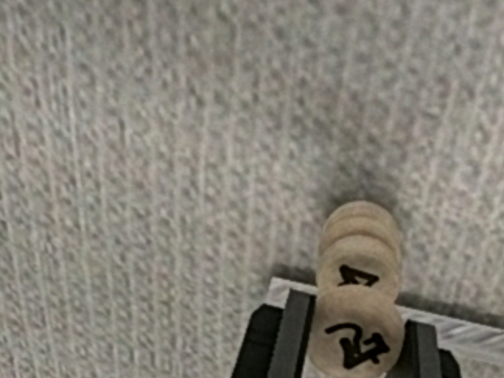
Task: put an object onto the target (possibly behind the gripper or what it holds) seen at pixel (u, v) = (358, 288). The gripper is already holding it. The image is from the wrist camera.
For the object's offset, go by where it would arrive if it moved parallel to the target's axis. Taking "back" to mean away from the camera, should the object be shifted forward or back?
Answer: back
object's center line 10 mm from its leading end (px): (352, 345)
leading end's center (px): (355, 320)
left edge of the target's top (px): (317, 285)
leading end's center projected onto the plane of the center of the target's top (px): (359, 272)
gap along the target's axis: 22.9 mm
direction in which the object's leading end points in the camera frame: [0.01, -0.57, 0.82]
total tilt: 1 degree
